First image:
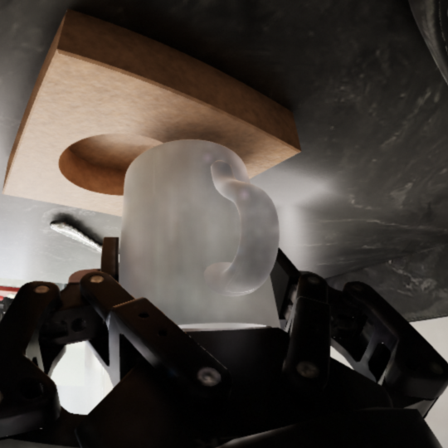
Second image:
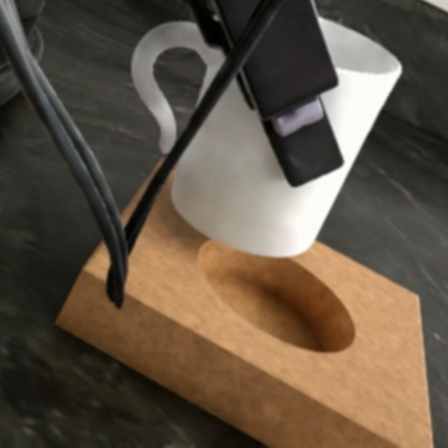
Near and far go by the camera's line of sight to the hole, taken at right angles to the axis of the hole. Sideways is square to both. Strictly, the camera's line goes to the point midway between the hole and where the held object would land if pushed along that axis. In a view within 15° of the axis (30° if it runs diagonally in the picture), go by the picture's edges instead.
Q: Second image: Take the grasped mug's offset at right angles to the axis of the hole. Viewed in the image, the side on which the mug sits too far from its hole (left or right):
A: Left
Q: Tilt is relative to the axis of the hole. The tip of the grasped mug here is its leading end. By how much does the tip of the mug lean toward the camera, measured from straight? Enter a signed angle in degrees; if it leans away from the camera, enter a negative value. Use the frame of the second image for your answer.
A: -4°
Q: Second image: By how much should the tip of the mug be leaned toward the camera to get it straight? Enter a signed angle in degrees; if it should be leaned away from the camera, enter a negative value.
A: 4°
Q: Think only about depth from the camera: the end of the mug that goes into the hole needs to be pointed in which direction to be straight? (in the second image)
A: Toward the camera
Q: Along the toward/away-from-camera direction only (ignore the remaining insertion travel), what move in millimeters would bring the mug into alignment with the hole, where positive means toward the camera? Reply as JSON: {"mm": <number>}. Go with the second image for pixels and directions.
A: {"mm": 23}
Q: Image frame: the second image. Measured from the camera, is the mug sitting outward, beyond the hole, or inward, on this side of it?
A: Outward
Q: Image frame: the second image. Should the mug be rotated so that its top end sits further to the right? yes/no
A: yes
